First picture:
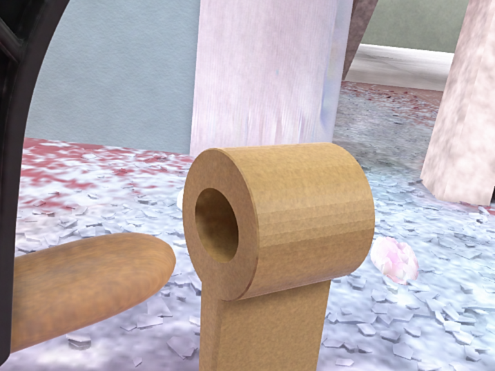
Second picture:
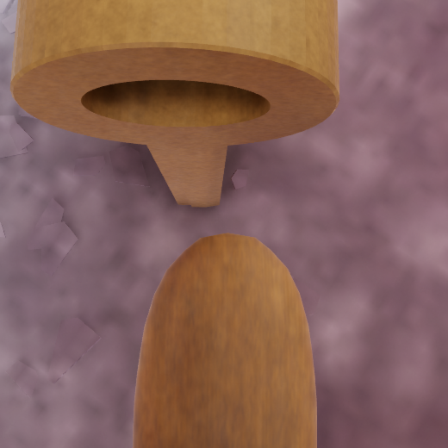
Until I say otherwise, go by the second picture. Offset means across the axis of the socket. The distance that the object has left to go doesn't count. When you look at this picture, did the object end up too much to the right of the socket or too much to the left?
right
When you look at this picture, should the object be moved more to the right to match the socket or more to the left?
left
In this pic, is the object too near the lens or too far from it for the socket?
Too far
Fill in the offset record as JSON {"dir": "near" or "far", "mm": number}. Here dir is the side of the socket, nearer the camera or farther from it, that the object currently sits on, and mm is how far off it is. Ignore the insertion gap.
{"dir": "far", "mm": 3.6}
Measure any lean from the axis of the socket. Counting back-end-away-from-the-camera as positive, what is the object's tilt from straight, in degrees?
8.8 degrees
